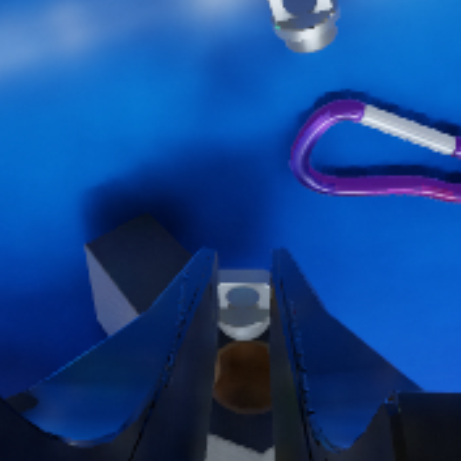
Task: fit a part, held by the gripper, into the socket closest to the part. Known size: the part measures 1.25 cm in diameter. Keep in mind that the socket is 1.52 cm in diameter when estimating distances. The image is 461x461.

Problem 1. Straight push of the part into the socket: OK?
Not yet. Swing the part's back end 2° to the right, pivoting on its leading end. Move the part 1.8 mm to the right and 4.1 mm toward the viewer. Then push it straight in.
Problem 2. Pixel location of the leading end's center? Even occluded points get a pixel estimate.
(243, 320)
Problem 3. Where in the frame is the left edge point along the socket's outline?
(212, 373)
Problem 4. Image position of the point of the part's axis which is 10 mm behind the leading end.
(243, 288)
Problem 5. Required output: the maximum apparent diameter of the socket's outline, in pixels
75
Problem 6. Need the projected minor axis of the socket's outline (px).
65
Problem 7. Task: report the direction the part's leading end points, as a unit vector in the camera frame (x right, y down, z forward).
[0.01, 0.71, 0.71]
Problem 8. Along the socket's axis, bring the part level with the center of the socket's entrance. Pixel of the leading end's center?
(241, 357)
